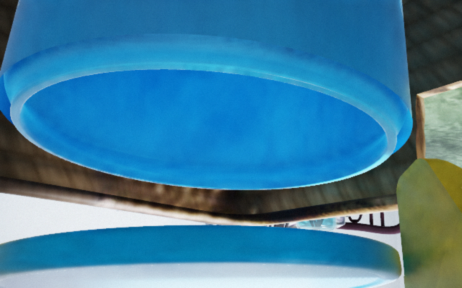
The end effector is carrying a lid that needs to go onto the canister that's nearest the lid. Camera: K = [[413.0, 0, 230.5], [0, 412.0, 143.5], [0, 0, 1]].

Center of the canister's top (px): (206, 152)
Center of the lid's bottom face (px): (195, 267)
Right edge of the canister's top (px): (380, 165)
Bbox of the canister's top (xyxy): [8, 63, 396, 190]
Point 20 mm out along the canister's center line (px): (200, 232)
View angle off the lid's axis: 83°
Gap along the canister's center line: 28 mm
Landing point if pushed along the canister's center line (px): (204, 166)
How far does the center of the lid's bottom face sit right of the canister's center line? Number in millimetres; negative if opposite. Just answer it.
0
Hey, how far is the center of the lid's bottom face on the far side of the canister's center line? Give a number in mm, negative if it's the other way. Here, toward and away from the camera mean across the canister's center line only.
14
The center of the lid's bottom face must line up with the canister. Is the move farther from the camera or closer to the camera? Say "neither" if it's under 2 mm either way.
Closer
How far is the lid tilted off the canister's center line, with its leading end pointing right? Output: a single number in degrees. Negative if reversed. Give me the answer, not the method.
-4
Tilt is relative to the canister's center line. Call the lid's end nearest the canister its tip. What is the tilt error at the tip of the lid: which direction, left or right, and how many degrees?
Left, 4°
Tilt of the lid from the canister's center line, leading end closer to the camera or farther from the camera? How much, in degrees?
Farther, 6°
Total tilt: 7°
